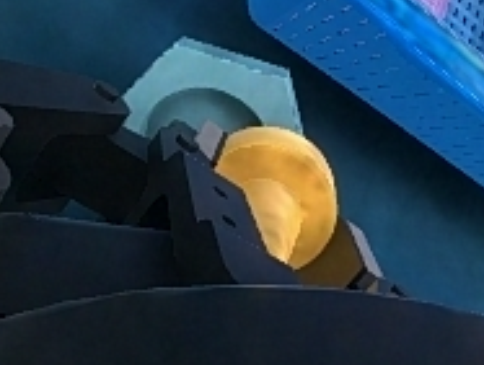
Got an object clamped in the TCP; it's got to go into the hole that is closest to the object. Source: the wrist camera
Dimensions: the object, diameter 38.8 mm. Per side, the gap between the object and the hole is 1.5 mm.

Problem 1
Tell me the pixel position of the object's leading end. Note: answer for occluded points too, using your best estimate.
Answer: (266, 189)

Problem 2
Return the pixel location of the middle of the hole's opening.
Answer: (203, 155)

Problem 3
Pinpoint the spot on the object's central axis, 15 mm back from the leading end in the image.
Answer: (263, 210)

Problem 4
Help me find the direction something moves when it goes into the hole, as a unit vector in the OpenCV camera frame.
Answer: [-0.02, -0.23, 0.97]

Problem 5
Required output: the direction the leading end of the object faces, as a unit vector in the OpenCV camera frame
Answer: [-0.03, -0.21, 0.98]

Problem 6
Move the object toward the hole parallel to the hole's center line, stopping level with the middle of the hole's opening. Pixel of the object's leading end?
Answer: (268, 177)

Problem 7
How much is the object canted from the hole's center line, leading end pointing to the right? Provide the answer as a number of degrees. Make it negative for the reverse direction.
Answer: 0

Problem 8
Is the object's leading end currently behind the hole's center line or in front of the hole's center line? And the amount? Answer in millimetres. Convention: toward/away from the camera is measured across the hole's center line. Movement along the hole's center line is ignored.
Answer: behind, 0.3 mm

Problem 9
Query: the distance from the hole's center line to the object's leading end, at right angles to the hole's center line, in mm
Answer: 20.9 mm
